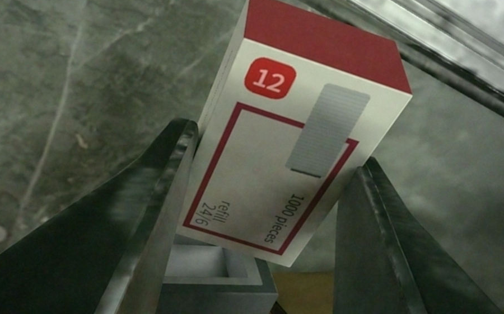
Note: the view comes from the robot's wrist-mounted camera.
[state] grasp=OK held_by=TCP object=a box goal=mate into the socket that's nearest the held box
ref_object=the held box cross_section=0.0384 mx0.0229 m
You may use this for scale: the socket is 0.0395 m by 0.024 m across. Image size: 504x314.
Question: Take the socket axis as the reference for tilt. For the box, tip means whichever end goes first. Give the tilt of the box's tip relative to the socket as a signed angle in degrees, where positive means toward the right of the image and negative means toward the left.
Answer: -3°
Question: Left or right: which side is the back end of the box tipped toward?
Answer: Right
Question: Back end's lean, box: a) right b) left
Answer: a
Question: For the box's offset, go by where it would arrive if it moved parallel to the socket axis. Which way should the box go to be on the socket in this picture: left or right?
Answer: left
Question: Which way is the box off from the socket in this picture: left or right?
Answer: right
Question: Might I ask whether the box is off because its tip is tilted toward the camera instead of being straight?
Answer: No
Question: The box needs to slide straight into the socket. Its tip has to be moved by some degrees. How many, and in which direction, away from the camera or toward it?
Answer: 7 degrees, toward the camera.
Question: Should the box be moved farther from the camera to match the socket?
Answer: Yes
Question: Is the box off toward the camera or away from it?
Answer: toward
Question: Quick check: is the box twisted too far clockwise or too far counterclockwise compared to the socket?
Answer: clockwise
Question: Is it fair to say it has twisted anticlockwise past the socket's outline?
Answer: No
